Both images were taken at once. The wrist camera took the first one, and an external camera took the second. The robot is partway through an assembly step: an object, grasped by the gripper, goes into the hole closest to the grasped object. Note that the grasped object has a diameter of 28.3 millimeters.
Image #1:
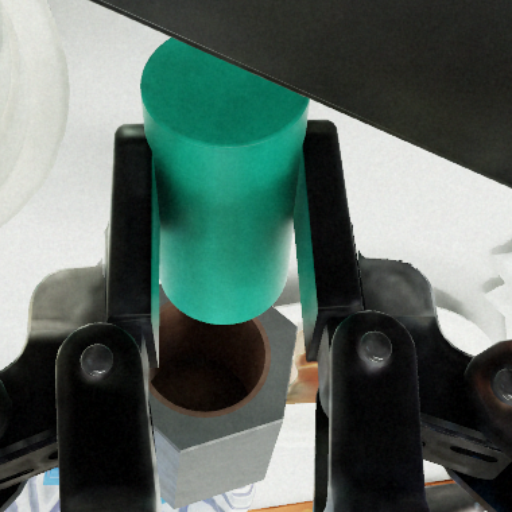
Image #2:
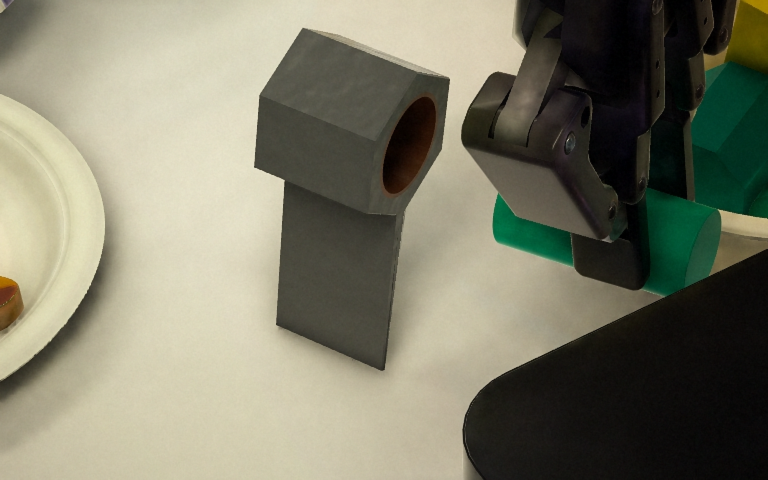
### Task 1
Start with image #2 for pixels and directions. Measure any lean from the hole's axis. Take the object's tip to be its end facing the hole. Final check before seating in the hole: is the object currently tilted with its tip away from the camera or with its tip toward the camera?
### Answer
It is tilted with its tip 1.6° toward the camera.
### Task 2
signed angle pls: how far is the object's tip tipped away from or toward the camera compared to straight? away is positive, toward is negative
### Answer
-1.6°
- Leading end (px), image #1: (223,266)
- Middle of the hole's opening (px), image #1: (204,351)
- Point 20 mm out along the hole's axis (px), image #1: (209,311)
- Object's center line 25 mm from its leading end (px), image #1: (224,200)
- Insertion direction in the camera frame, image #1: [-0.10, 0.67, 0.73]
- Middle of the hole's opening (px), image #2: (409,145)
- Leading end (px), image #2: (512,197)
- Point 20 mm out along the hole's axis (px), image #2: (468,168)
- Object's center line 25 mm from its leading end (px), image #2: (591,221)
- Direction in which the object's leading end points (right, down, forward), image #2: [-0.89, -0.29, 0.36]
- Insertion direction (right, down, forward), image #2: [-0.85, -0.36, 0.38]
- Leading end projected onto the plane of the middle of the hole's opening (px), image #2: (406,154)
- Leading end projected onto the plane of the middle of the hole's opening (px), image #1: (211,344)
